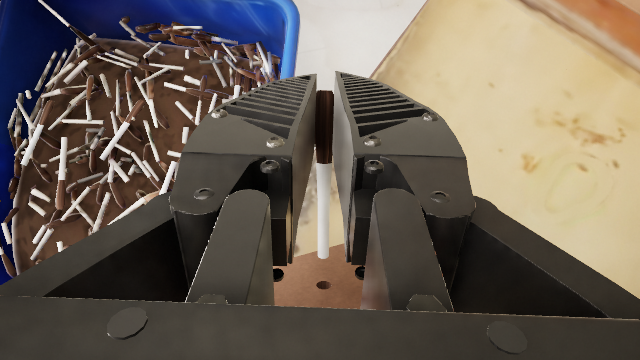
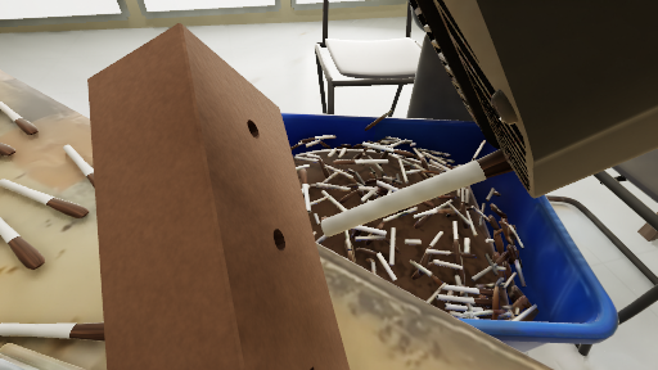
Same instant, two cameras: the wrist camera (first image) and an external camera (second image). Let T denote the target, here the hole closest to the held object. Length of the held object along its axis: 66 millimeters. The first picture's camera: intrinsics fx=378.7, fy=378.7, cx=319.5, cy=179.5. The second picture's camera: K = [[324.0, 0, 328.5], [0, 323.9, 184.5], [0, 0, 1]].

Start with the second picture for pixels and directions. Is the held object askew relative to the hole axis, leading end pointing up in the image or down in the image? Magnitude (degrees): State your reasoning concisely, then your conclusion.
Leading end at (324, 228)
30 mm back along its center line: (437, 185)
If it were straight, that would be at (438, 188)
The difference has a component of 3.3 px up in the image
At about 4.28 px/mm, that's 3.3 / 4.28 = 0.8 mm
Its back end leans asin(0.8 / 30) = 2° that way, so its leading end points down in the image
Answer: 2° down
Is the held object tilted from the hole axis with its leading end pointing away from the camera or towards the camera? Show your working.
If it were straight, the held object would be seen about 72° from end-on
It's seen about 70° from end-on
Its back end leans 72 - 70 = 2° towards the camera, so its leading end points away from the camera
Answer: away
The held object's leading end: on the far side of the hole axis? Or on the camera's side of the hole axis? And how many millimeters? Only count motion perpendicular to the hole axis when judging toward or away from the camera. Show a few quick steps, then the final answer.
The second picture: leading end at (324, 228), hole at (279, 239)
The first picture: leading end at (323, 255), hole at (323, 285)
Let g be the gap along the axis, d the offset away from the second picture's camera, and s the offset downward in the second picture
s ≈ 1.2 mm
In the second picture it looks 11.9 mm out along the axis: 0.9 g + 0.44 d = 11.9
In the first picture it looks -0.4 mm across the axis (right is positive): -0.65 d + 0.76 s = -0.4
Solving: g = 12.2 mm, d = 2.0 mm
Answer: 2.0 mm to the far side
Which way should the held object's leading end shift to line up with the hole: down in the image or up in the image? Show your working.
Leading end at (324, 228), hole at (279, 239)
Gap along the axis ≈ 12.3 mm
Pushed straight in, it lands at (284, 243)
Its miss has a component of 4.7 px down in the image
Scale that way ≈ 3.76 px/mm
Offset = 4.7 / 3.76 = 1.3 mm
Answer: up
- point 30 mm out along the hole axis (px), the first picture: (324, 218)
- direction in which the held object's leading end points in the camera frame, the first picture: [0.00, 0.93, 0.37]
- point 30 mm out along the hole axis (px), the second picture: (386, 201)
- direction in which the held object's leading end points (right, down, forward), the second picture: [-0.88, 0.37, 0.28]
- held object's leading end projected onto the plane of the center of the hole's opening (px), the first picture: (323, 281)
